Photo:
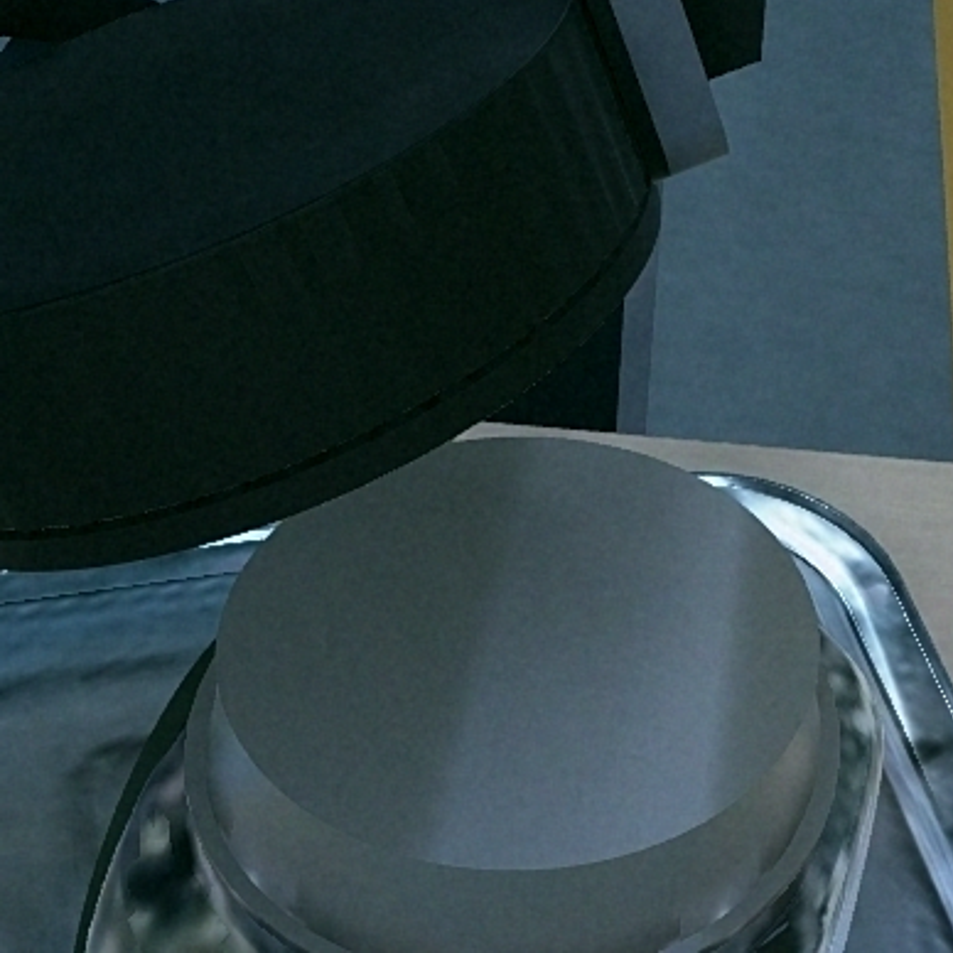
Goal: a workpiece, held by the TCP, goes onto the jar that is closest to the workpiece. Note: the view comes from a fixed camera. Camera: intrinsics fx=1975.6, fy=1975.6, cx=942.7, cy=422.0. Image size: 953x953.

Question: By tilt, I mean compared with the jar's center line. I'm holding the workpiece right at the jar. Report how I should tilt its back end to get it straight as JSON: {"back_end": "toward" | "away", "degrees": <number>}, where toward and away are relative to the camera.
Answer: {"back_end": "toward", "degrees": 12}
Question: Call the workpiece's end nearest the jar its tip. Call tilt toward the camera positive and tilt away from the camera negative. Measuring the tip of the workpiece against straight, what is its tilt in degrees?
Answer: +12°
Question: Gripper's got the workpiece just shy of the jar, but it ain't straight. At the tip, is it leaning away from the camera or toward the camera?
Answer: Toward
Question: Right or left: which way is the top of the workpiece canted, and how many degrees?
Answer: Left, 21 degrees
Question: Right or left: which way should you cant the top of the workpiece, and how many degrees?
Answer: Right, 21 degrees
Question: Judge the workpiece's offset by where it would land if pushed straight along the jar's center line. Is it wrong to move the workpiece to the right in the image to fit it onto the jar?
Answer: No
